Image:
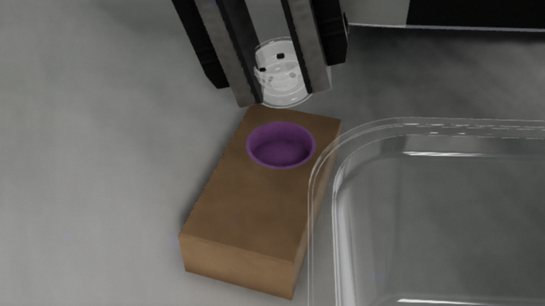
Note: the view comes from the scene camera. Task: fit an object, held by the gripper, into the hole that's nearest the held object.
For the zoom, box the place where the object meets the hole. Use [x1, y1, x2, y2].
[170, 10, 380, 220]
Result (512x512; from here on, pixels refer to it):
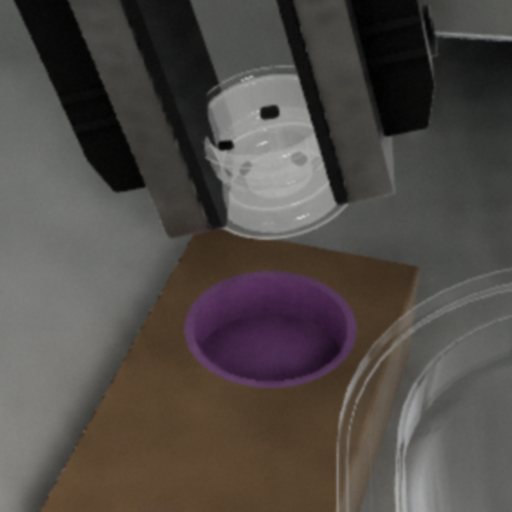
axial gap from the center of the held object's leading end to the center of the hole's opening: 25.9 mm
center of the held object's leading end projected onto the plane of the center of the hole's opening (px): (280, 344)
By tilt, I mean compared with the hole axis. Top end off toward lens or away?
toward
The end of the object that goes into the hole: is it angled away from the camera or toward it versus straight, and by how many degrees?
Away from the camera, 3°
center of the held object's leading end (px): (283, 190)
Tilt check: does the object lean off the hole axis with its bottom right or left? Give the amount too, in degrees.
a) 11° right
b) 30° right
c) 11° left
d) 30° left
a
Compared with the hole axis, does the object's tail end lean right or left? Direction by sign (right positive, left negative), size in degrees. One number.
-11
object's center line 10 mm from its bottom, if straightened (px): (284, 121)
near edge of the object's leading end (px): (283, 243)
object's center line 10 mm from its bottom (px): (267, 124)
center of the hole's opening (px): (270, 326)
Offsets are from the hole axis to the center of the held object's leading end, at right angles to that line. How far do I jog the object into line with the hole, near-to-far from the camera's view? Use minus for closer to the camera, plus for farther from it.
+3.5 mm
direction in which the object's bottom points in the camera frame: [0.20, 0.67, 0.71]
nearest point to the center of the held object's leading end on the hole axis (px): (271, 173)
